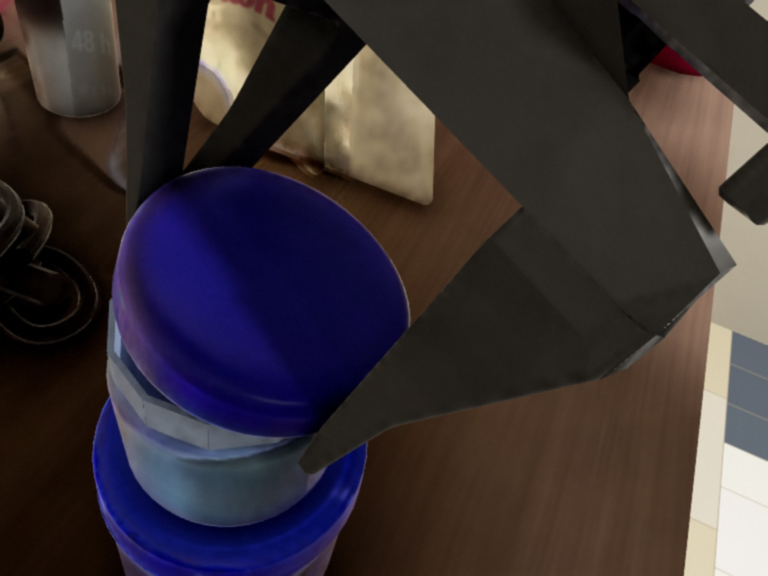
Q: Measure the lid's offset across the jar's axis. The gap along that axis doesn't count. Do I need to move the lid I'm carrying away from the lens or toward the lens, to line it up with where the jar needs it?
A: I need to move it away from the lens.
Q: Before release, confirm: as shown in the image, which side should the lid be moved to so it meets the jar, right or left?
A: Left
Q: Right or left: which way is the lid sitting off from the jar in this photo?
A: right
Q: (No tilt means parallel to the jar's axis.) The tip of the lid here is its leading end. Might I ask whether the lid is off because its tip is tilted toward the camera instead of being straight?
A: No
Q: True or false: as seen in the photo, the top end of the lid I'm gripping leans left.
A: False
